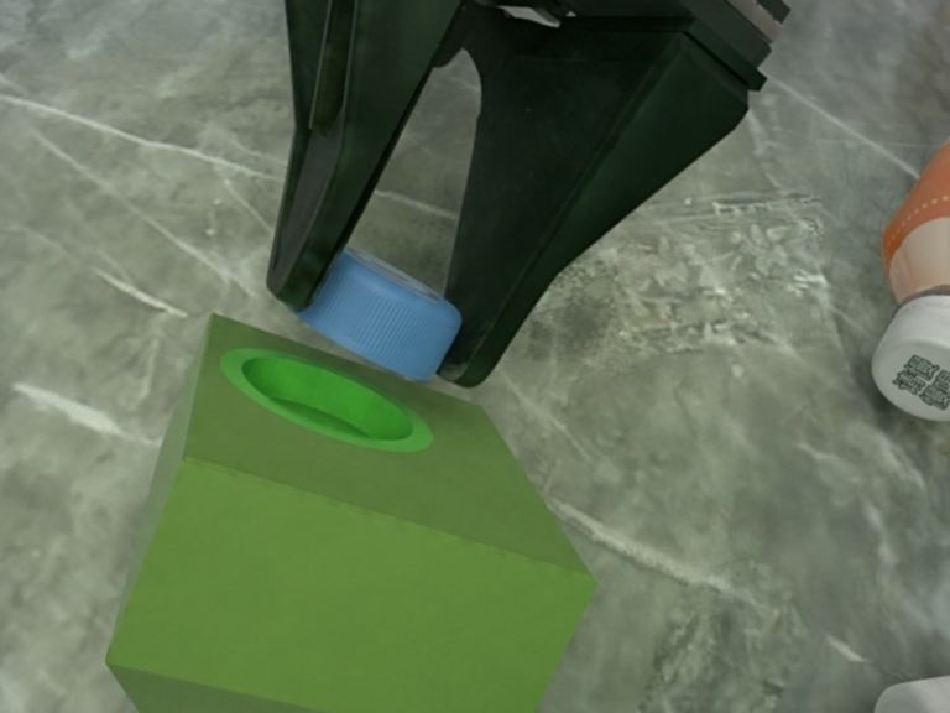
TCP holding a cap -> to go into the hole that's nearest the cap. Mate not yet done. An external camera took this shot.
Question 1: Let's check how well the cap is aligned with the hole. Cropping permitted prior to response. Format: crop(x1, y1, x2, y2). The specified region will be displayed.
crop(170, 170, 490, 490)
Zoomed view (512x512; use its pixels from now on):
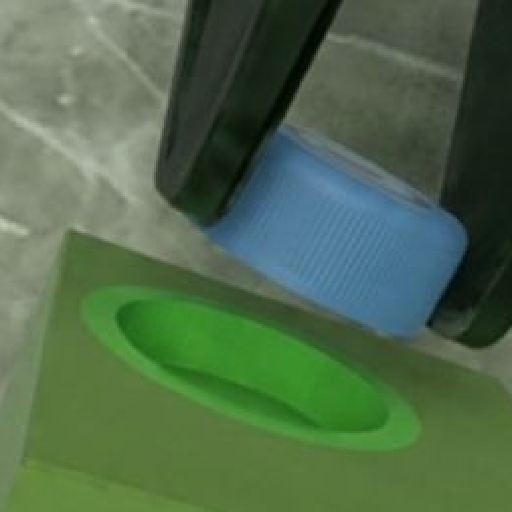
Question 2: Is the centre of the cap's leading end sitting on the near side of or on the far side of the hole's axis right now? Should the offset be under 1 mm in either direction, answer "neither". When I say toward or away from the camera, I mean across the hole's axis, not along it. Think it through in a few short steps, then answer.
Leading end at [300, 266], hole at [255, 363]
Gap along the axis ≈ 11.4 mm
Pushed straight in, it lands at [265, 350]
Its miss has a component of 15.3 px to the far side
Scale that way ≈ 2.37 px/mm
Offset = 15.3 / 2.37 = 6.5 mm
Answer: Far side
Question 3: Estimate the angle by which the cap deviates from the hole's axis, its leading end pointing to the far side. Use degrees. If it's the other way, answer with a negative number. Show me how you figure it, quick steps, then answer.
If it were straight, the cap would be seen about 77° from end-on
It's seen about 81° from end-on
Its tail end leans 81 - 77 = 4° to the far side, so its leading end points to the near side
Answer: -4
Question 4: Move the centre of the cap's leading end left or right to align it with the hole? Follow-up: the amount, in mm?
Left, 0.5 mm
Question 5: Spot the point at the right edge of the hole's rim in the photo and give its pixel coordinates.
[389, 416]
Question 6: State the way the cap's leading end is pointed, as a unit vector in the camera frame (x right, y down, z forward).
[-0.50, 0.86, 0.12]
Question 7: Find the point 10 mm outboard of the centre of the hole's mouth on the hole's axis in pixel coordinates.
[287, 287]
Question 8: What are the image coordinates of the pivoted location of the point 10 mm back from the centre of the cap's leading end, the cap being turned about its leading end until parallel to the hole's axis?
[331, 191]
